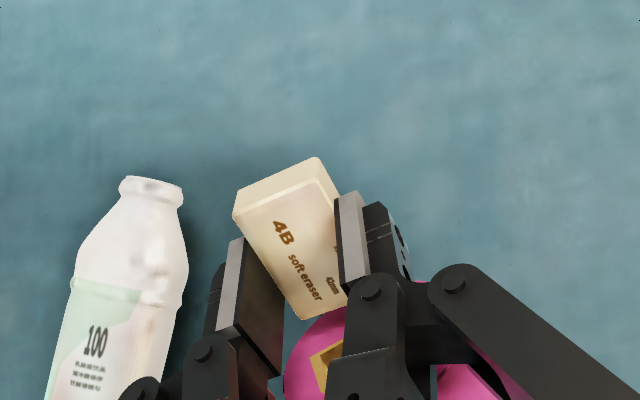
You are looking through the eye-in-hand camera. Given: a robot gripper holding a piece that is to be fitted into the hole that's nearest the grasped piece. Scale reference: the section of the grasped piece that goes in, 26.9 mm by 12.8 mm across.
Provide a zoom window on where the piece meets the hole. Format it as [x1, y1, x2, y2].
[210, 90, 520, 400]
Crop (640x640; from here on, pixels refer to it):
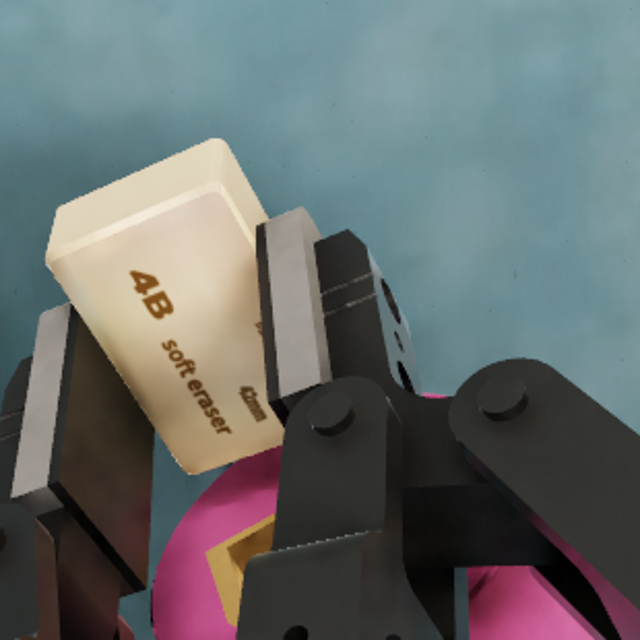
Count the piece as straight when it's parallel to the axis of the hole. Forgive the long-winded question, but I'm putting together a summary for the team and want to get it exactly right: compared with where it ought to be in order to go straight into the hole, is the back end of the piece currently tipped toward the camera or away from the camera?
Toward
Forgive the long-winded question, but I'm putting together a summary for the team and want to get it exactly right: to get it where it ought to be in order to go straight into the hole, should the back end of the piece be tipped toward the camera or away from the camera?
Away
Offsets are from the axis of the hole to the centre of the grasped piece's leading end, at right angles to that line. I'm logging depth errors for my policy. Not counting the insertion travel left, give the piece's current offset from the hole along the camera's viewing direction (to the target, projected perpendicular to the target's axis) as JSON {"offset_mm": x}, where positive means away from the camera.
{"offset_mm": 20.0}
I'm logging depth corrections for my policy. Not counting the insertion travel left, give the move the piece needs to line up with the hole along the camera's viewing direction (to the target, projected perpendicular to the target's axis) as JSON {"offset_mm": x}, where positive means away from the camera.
{"offset_mm": -20.0}
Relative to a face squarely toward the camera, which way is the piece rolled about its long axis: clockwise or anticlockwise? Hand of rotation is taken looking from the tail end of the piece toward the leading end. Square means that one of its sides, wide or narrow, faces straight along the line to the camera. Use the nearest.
clockwise
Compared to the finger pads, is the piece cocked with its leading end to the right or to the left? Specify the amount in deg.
right, 1°
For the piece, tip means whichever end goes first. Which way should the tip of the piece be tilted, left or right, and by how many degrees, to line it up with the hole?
Left, 2 degrees
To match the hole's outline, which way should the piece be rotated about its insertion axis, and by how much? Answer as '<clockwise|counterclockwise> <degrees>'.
counterclockwise 16
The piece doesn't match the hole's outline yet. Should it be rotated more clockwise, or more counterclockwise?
It should be rotated more counterclockwise.
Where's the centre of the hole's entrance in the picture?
[329, 526]
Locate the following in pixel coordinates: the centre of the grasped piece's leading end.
[271, 425]
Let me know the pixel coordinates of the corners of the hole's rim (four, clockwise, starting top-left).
[226, 547], [404, 447], [441, 503], [248, 611]
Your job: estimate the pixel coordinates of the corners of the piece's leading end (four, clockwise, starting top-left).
[194, 428], [350, 367], [356, 422], [190, 485]
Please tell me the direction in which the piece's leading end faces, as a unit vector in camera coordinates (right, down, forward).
[0.45, 0.76, 0.46]
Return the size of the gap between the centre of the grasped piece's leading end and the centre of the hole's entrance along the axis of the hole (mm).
6.2 mm
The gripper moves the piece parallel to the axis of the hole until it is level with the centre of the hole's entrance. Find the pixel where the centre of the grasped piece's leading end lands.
[289, 456]
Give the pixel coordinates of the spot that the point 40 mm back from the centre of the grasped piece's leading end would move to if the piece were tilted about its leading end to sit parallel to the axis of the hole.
[145, 206]
